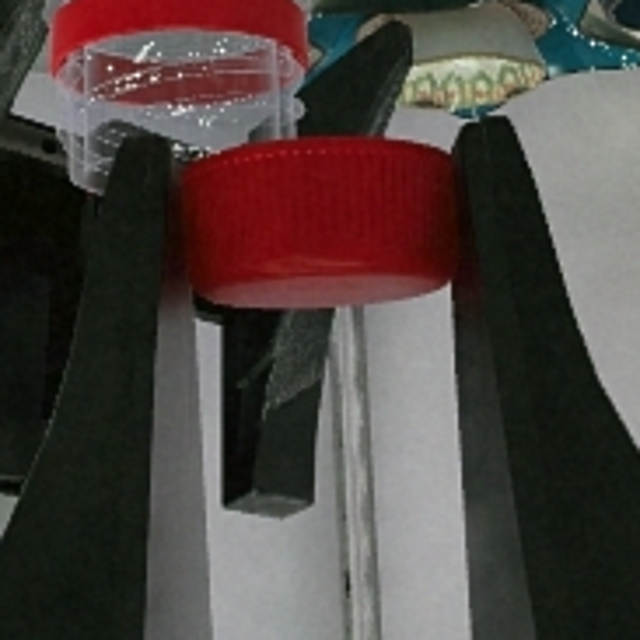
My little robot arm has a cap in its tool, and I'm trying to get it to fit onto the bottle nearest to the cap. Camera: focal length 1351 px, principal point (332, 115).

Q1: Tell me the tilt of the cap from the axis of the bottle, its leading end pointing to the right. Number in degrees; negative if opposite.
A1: 1
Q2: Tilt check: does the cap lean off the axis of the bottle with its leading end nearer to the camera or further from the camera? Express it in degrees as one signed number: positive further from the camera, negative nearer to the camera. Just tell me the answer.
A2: 0
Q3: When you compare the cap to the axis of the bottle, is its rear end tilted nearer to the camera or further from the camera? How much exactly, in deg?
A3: 0 degrees
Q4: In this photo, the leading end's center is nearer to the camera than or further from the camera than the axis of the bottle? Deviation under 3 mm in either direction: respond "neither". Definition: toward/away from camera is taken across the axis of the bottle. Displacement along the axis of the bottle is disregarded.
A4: nearer
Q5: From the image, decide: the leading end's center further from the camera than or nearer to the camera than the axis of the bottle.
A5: nearer
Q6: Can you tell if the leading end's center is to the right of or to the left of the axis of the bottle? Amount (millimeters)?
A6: right, 14.2 mm
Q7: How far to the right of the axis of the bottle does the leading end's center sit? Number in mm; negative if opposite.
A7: 14.2
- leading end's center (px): (318, 171)
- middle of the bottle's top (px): (184, 176)
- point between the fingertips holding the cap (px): (321, 195)
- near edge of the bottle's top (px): (177, 147)
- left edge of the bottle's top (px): (68, 181)
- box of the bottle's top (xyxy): [69, 147, 295, 200]
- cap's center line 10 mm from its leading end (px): (323, 266)
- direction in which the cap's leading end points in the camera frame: [-0.05, -0.96, 0.27]
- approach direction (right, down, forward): [-0.06, -0.96, 0.27]
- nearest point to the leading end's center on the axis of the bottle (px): (184, 186)
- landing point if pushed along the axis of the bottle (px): (318, 160)
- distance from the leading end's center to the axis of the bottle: 14.8 mm
